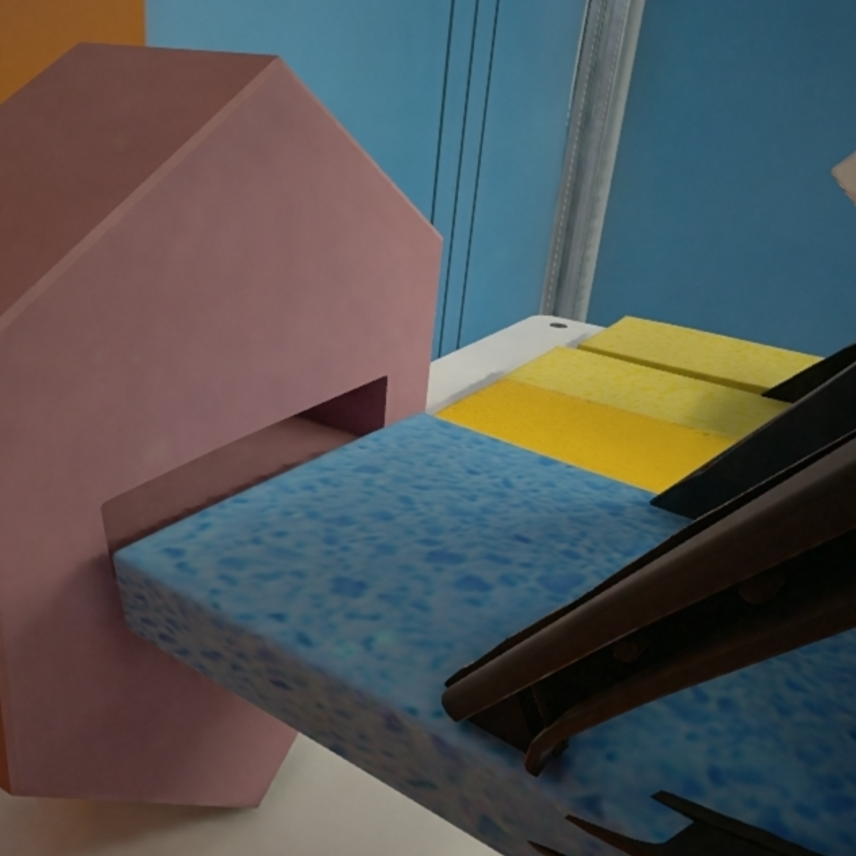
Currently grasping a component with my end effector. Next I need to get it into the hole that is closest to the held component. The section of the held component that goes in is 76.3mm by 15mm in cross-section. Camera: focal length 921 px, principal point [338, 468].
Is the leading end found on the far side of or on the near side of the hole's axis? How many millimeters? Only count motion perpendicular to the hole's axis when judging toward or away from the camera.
1 mm to the near side

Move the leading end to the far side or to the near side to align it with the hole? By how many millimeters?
1 mm to the far side

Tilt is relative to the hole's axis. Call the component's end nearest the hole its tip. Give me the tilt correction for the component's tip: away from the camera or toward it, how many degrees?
Toward the camera, 2°

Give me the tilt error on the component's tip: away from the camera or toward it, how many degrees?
Away from the camera, 2°

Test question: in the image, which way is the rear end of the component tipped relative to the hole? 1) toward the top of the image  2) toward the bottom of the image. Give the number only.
2

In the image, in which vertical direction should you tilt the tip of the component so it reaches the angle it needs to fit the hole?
Down

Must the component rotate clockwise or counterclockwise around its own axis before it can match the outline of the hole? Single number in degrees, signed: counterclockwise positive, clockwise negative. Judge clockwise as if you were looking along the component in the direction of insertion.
-1

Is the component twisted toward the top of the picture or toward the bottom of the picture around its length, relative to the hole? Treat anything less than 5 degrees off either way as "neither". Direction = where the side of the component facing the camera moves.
neither

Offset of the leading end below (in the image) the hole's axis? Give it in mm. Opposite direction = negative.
+5

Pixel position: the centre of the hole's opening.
[269, 465]

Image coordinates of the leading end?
[286, 503]

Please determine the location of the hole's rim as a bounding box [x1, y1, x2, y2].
[103, 373, 388, 592]

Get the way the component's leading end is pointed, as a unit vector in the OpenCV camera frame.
[-0.78, -0.32, 0.54]

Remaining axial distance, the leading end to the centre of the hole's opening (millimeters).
7 mm

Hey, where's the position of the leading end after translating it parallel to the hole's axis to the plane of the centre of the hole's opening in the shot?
[257, 492]

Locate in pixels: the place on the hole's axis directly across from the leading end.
[299, 476]
